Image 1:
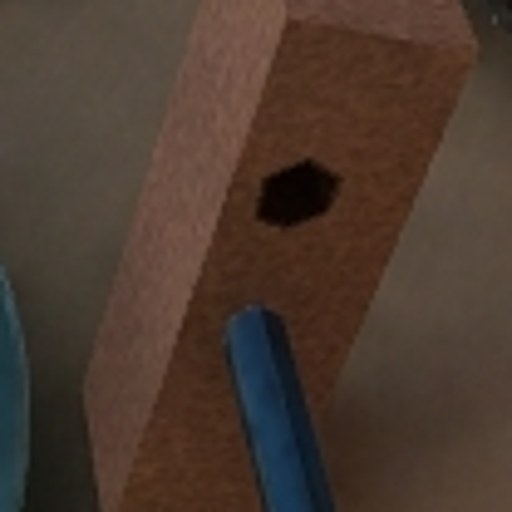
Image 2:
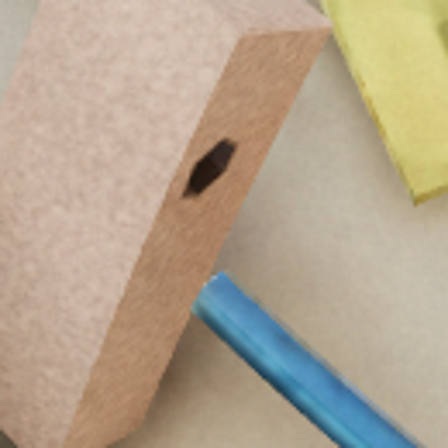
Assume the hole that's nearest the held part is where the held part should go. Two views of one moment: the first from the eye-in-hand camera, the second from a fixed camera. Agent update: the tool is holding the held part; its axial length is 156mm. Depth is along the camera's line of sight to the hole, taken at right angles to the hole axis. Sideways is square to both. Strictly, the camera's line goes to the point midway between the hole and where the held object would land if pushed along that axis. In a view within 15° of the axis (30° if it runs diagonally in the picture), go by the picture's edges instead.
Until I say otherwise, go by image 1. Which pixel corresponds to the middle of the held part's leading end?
(250, 324)

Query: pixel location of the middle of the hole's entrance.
(297, 194)

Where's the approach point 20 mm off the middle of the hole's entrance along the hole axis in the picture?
(330, 305)

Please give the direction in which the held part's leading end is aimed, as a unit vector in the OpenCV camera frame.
[-0.19, -0.82, 0.55]

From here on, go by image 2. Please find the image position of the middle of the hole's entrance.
(210, 167)

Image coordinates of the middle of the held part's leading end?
(209, 287)

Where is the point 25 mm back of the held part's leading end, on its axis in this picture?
(349, 417)

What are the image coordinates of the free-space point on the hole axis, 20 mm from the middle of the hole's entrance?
(321, 261)

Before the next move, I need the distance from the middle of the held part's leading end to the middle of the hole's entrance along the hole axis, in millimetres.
9.1 mm

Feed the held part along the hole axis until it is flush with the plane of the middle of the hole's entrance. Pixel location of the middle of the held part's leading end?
(161, 244)

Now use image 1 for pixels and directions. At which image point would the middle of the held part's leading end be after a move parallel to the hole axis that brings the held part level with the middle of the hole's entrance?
(238, 275)

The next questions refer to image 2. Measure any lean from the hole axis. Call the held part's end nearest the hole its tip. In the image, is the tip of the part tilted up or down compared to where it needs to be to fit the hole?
up

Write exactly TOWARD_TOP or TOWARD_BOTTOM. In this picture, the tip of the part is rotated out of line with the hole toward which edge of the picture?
TOWARD_TOP

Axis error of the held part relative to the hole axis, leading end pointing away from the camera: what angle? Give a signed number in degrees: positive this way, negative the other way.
-6

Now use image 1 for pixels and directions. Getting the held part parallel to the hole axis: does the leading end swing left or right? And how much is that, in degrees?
0°
